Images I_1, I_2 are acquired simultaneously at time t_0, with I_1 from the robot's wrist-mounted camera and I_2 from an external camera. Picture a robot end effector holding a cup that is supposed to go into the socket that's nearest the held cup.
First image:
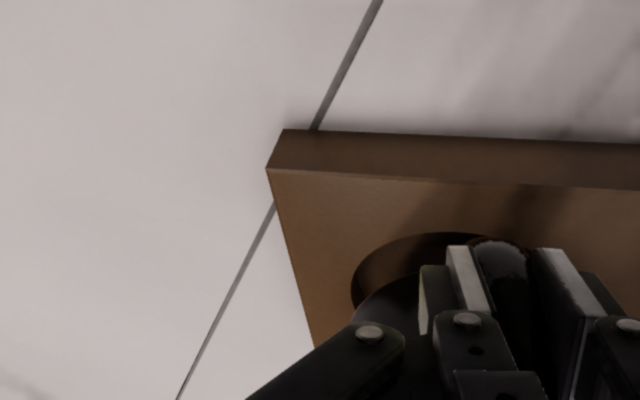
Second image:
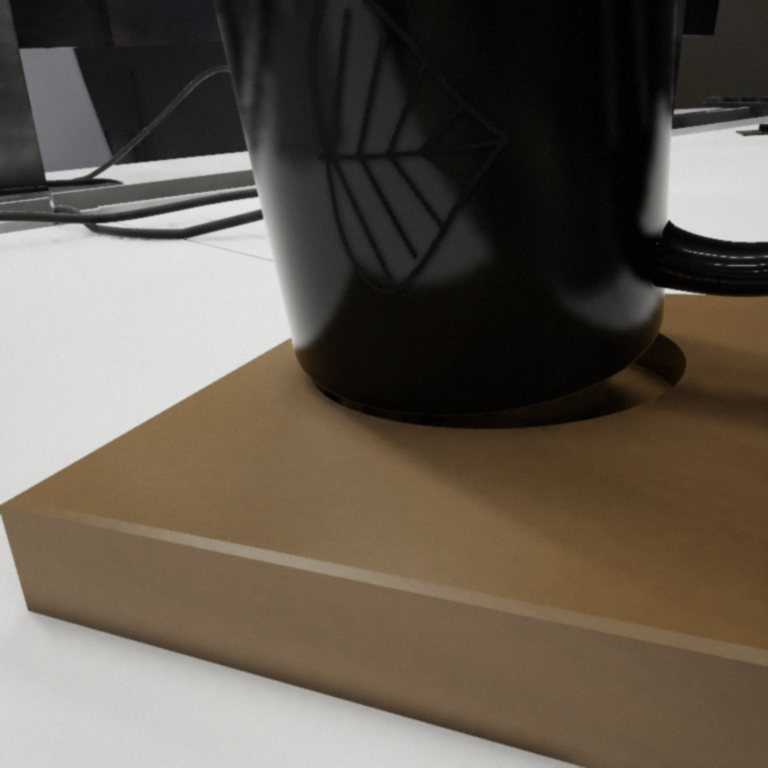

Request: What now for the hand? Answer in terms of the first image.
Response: Tilt the cup's tail end 10° left, pivoting on its leading end. Move the cup 0.6 mm left and 4.2 mm closer to the camera. Then slide it straight in.
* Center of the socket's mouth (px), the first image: [463, 310]
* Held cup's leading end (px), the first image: [461, 336]
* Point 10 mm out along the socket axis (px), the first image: [460, 333]
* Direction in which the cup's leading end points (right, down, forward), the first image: [0.07, -0.70, 0.71]
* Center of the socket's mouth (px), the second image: [491, 354]
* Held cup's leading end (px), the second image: [472, 320]
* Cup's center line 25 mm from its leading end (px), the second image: [462, 214]
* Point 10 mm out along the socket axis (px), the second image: [490, 312]
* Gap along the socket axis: 8.0 mm
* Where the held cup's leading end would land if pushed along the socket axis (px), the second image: [473, 353]
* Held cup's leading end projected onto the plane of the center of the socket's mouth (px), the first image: [463, 317]
